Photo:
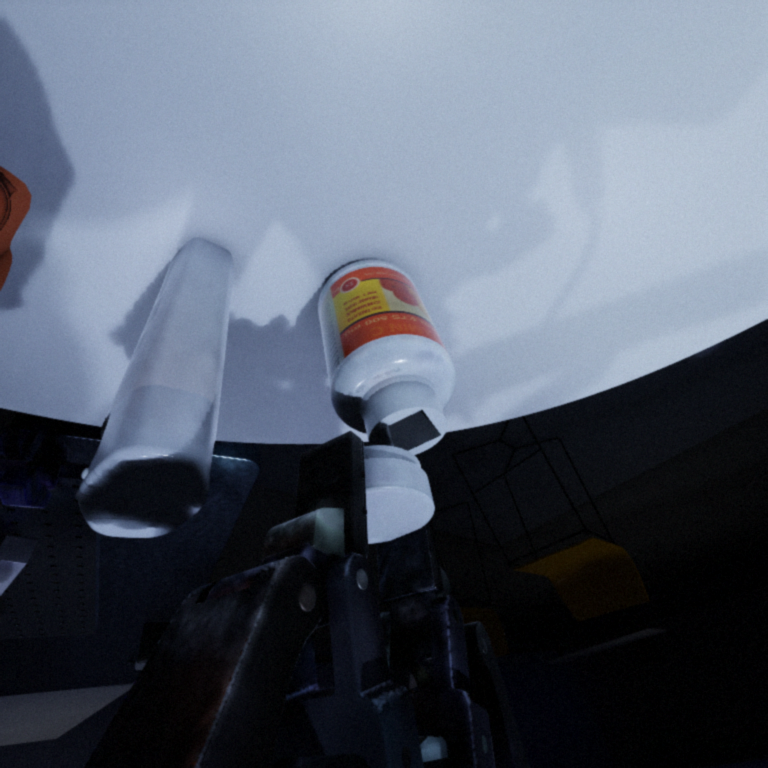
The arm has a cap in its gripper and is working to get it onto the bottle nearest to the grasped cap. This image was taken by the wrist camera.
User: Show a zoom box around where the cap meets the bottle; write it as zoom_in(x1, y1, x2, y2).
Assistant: zoom_in(220, 360, 510, 650)
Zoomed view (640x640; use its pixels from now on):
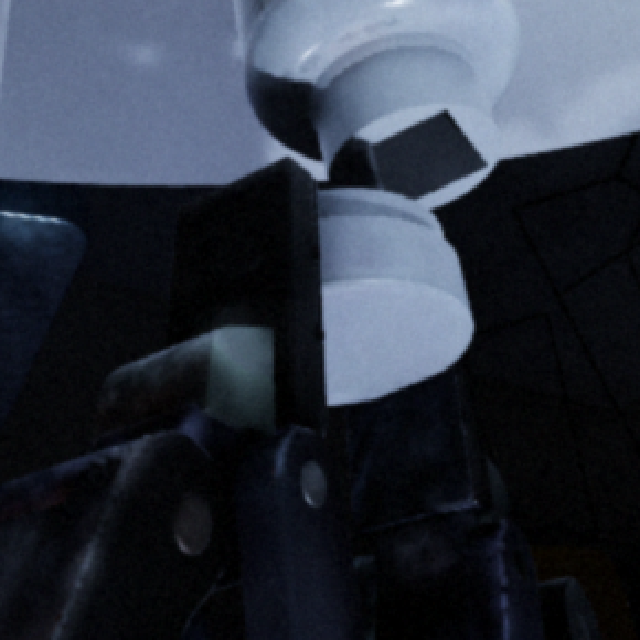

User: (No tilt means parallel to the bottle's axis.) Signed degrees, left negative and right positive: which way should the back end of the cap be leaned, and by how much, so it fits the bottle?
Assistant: +4°

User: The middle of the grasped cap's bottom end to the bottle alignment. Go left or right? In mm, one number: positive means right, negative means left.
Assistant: 18

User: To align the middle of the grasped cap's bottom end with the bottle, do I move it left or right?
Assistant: right

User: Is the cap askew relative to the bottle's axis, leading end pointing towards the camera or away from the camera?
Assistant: away

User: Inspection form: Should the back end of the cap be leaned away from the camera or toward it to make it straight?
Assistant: The back end should be leaned 2° away from the camera.
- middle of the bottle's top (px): [416, 164]
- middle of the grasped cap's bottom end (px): [333, 255]
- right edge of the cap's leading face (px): [443, 233]
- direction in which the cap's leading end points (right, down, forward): [-0.13, -0.70, 0.71]
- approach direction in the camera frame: [-0.20, -0.70, 0.68]
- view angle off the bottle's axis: 56 degrees
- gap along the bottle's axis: 15 mm
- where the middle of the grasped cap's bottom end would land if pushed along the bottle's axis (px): [318, 182]
